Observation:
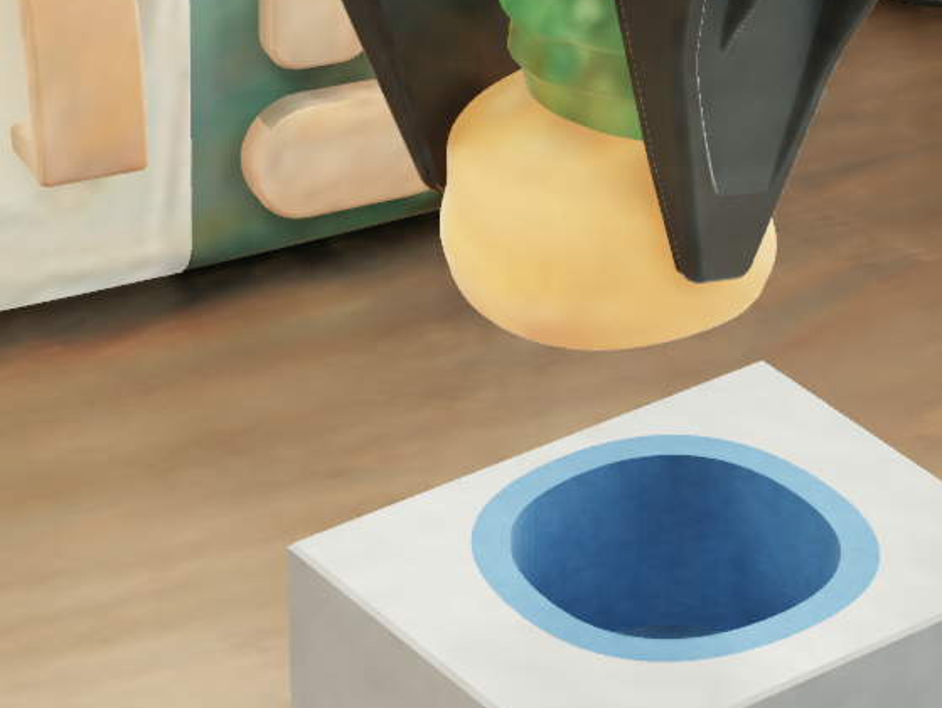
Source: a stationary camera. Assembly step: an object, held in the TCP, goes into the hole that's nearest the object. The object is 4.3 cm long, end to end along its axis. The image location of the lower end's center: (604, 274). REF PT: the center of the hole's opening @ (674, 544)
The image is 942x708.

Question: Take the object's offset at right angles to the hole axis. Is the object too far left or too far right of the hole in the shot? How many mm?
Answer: Left, 9 mm
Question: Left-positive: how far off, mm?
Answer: 9 mm
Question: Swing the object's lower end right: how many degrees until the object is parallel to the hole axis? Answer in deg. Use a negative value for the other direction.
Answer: 1
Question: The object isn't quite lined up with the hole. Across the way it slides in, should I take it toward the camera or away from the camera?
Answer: away
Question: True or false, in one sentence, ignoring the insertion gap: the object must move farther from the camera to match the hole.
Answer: True, it must move farther from the camera.
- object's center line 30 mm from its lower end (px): (615, 44)
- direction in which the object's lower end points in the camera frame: [-0.04, 0.86, 0.51]
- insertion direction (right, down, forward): [-0.02, 0.85, 0.52]
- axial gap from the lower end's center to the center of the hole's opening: 40 mm
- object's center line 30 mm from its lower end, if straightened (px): (608, 45)
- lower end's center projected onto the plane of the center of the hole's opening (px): (598, 557)
